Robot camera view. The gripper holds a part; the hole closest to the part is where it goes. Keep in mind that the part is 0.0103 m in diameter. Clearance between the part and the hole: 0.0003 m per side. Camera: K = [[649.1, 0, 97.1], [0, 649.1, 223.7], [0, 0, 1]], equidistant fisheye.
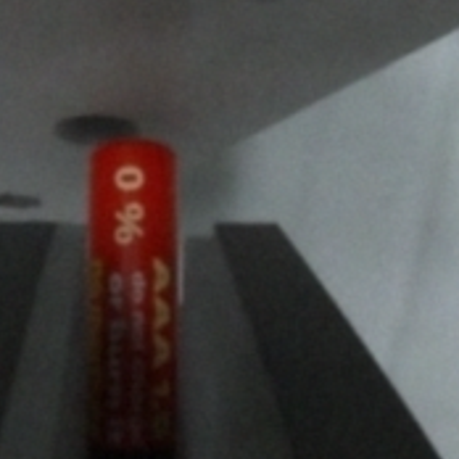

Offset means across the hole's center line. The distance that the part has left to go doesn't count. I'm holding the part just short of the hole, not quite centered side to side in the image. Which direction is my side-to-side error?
Rightward.
